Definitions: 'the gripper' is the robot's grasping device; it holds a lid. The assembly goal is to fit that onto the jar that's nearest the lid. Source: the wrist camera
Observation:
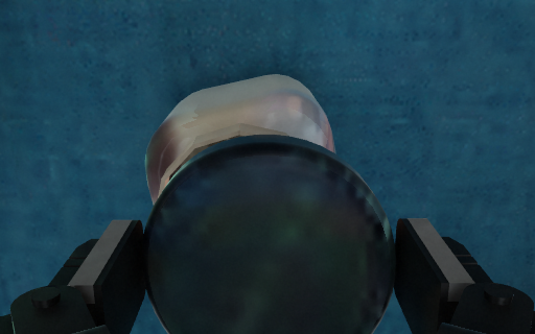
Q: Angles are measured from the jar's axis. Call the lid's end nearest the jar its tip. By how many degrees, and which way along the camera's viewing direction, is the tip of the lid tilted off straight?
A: 2° away from the camera
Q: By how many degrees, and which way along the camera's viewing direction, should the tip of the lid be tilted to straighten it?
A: 2° toward the camera
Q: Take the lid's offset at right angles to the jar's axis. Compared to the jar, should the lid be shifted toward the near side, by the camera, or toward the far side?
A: Toward the far side, 5.3 mm.
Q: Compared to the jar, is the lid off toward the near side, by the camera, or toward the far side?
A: Toward the near side, 5.3 mm.
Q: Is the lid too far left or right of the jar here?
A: right
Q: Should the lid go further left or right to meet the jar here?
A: left
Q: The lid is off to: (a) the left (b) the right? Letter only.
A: b
